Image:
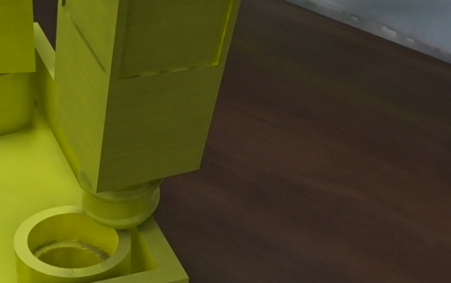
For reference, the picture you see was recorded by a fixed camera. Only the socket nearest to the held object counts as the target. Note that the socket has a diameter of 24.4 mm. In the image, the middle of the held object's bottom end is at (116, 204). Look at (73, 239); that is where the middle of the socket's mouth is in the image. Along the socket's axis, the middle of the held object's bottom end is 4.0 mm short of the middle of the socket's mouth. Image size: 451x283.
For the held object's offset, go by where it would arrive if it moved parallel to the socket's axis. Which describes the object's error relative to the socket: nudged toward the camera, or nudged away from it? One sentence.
It's nudged away from the camera.

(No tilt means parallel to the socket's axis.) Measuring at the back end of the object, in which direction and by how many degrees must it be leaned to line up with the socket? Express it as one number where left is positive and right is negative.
+4°

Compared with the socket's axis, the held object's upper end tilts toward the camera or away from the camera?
toward

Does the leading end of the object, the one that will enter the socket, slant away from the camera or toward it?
away
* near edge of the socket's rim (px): (72, 268)
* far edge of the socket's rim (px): (74, 212)
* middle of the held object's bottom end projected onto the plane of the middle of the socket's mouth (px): (116, 215)
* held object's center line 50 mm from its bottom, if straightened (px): (120, 49)
